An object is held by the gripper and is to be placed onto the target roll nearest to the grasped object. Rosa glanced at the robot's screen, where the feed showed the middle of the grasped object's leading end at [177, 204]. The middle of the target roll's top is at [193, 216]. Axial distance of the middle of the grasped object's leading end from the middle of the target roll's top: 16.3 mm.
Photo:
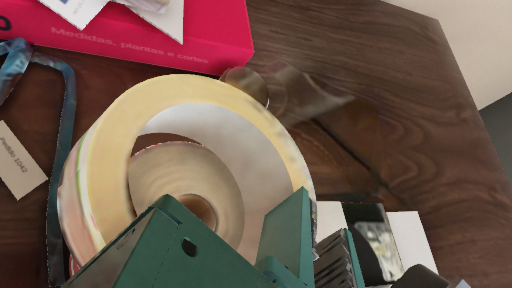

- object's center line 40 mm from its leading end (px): [222, 181]
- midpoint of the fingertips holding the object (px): [307, 225]
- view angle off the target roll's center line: 28°
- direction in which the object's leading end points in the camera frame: [-0.61, 0.35, 0.71]
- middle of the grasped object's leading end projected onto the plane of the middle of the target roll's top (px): [167, 214]
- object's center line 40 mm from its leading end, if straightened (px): [210, 174]

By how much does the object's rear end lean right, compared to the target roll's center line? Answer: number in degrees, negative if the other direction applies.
9

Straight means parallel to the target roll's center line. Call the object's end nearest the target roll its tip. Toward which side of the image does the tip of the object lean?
Left

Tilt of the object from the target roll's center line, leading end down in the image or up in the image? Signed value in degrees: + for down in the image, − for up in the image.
-3
